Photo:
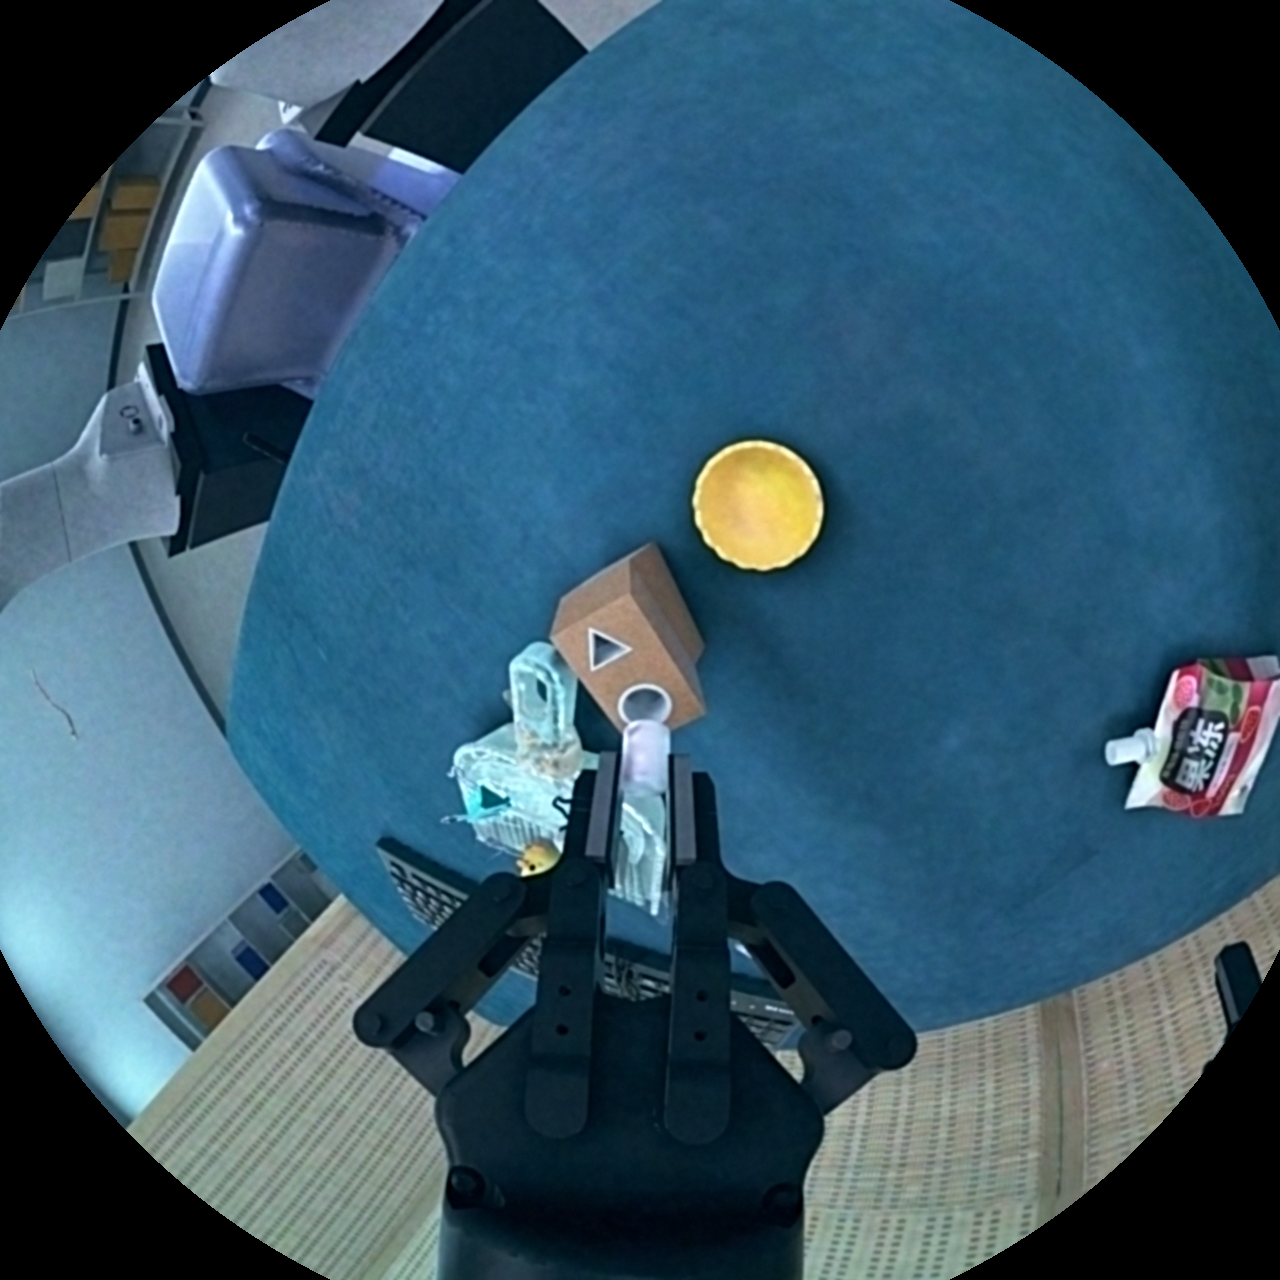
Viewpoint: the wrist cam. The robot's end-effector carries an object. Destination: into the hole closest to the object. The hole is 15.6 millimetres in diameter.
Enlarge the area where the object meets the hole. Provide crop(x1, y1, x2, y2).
crop(580, 660, 720, 800)
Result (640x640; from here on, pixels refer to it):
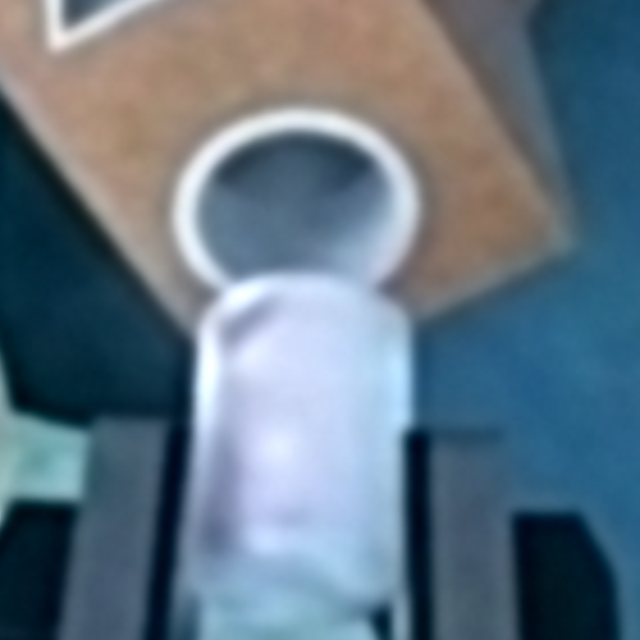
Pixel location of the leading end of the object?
[306, 320]
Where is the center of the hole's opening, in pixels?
[296, 214]
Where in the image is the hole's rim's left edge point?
[194, 222]
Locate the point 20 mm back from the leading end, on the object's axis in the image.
[296, 575]
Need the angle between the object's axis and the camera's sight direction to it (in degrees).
59.3°
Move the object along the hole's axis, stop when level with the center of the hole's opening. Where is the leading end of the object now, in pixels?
[298, 213]
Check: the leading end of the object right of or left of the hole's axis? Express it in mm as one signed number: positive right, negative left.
0.2
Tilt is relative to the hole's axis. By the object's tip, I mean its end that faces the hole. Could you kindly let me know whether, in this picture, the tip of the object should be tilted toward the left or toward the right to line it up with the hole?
The tip should be tilted toward the left.
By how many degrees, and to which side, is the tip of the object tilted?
5.8° to the right
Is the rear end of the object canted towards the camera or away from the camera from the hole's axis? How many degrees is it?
away, 21.9°
